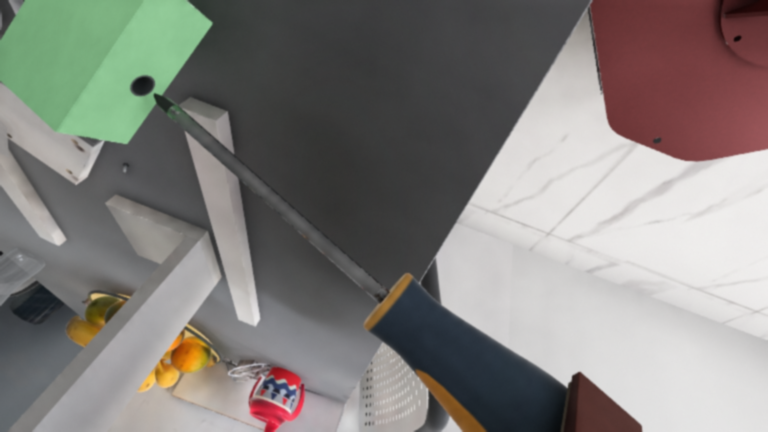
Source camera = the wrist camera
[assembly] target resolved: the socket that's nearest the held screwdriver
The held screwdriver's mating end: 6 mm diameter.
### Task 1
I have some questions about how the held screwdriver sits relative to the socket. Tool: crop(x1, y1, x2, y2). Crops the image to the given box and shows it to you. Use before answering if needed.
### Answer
crop(100, 50, 200, 150)
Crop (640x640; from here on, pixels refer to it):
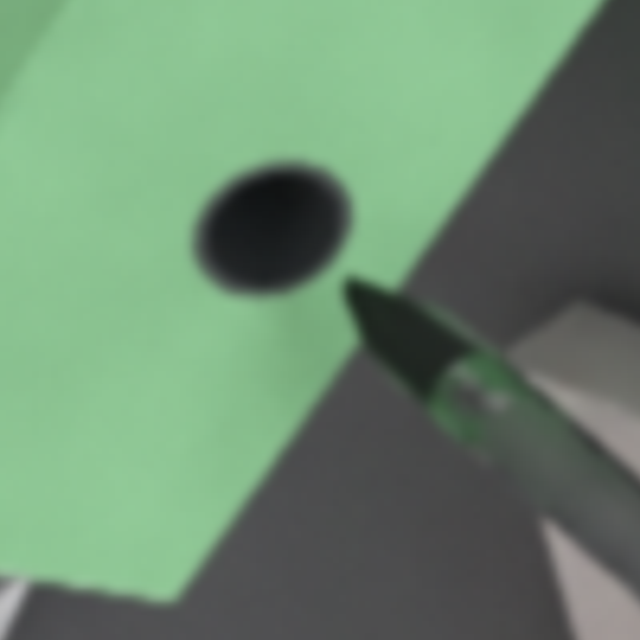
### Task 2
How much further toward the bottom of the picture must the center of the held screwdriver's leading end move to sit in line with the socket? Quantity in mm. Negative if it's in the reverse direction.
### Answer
+0.8
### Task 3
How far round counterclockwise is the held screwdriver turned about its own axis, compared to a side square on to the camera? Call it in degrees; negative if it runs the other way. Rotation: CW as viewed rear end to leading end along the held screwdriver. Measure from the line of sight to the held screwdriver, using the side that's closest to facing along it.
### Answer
+18
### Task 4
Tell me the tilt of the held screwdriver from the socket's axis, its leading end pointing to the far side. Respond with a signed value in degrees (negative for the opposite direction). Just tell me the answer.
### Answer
+4
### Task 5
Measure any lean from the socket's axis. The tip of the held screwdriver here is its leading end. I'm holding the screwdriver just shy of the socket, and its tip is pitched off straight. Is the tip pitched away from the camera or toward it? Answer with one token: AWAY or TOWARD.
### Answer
AWAY
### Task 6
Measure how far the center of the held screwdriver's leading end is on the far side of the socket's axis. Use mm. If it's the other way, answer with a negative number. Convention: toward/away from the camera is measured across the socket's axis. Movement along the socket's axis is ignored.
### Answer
+0.1
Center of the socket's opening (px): [275, 230]
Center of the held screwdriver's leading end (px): [352, 284]
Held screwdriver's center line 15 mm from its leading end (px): [506, 420]
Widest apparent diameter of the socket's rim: 141 px
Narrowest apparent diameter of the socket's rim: 109 px
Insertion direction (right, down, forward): [-0.75, -0.66, 0.05]
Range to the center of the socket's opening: 18.5 cm
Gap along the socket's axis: 6.3 mm
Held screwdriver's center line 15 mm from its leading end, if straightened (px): [512, 429]
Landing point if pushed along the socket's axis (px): [285, 223]
